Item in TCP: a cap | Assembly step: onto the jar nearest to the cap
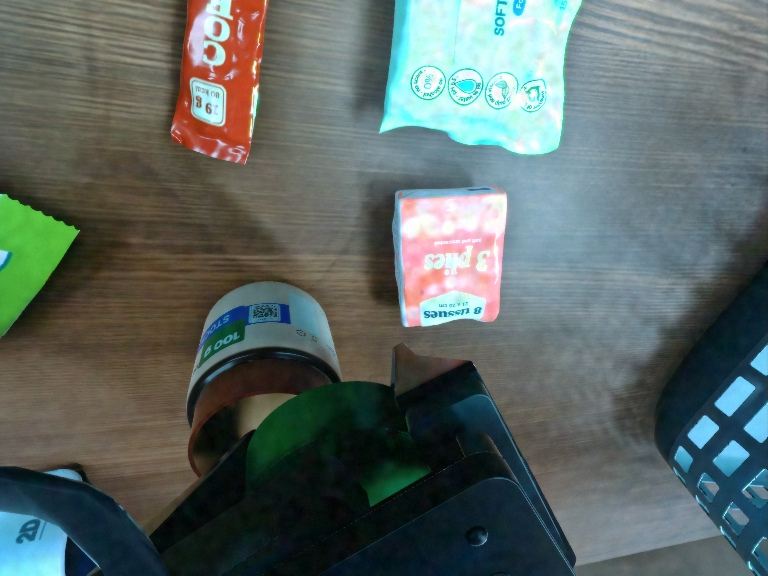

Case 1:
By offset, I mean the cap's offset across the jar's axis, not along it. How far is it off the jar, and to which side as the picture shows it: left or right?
26 mm to the right
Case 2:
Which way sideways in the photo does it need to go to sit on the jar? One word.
left
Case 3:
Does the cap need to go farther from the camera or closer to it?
Farther from the camera, by 6 mm.
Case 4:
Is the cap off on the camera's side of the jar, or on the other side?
the camera's side
